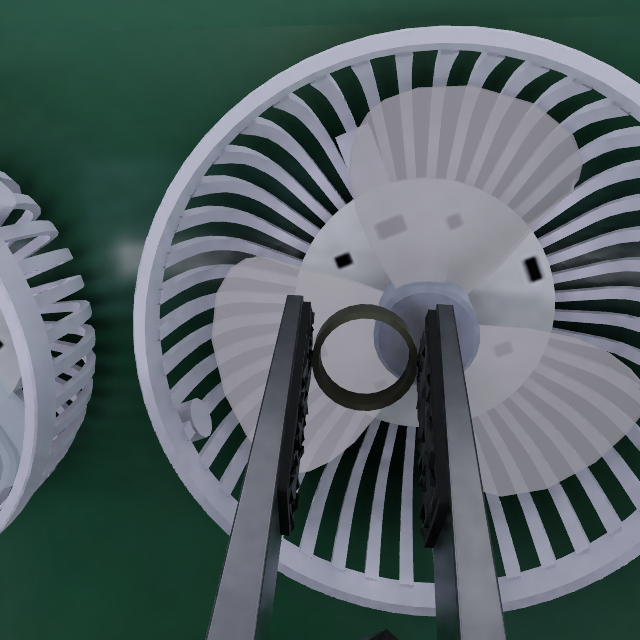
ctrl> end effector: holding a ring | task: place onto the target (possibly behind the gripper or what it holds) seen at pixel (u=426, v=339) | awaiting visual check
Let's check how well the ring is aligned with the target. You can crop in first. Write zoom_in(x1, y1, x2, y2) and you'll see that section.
zoom_in(250, 210, 590, 550)
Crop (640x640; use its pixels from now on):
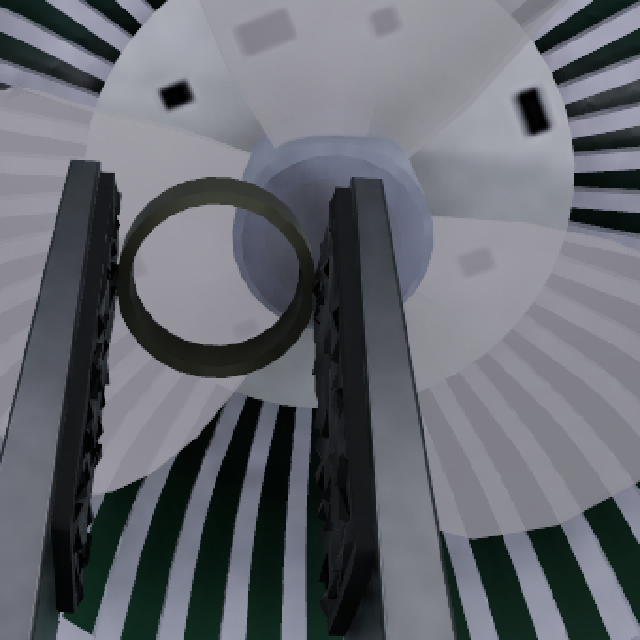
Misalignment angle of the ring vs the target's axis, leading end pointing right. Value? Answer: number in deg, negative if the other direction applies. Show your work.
Leading end at (215, 269)
10 mm back along its center line: (215, 294)
If it were straight, that would be at (211, 292)
The difference has a component of 4.6 px right
At about 7.14 px/mm, that's 4.6 / 7.14 = 0.6 mm
Its back end leans asin(0.6 / 10) = 3° that way, so its leading end points left
So: -3
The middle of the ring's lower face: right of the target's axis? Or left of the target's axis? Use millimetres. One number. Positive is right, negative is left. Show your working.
Leading end at (215, 269), target at (332, 243)
Gap along the axis ≈ 6.7 mm
Pushed straight on, it lands at (218, 254)
Its miss has a component of 113.3 px left
Scale that way ≈ 6.59 px/mm
Offset = 113.3 / 6.59 = 17.2 mm
So: -17.2
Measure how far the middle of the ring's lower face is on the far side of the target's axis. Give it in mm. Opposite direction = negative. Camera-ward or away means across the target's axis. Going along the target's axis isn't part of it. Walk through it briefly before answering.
Leading end at (215, 269), target at (332, 243)
Gap along the axis ≈ 6.7 mm
Pushed straight on, it lands at (218, 254)
Its miss has a component of 17.1 px away from the camera
Scale that way ≈ 6.22 px/mm
Offset = 17.1 / 6.22 = 2.7 mm
So: 2.7
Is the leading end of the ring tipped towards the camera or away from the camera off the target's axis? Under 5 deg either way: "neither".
neither
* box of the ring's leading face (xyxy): [120, 177, 312, 356]
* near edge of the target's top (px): (337, 149)
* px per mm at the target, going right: 6.7
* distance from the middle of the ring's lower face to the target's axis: 17.4 mm
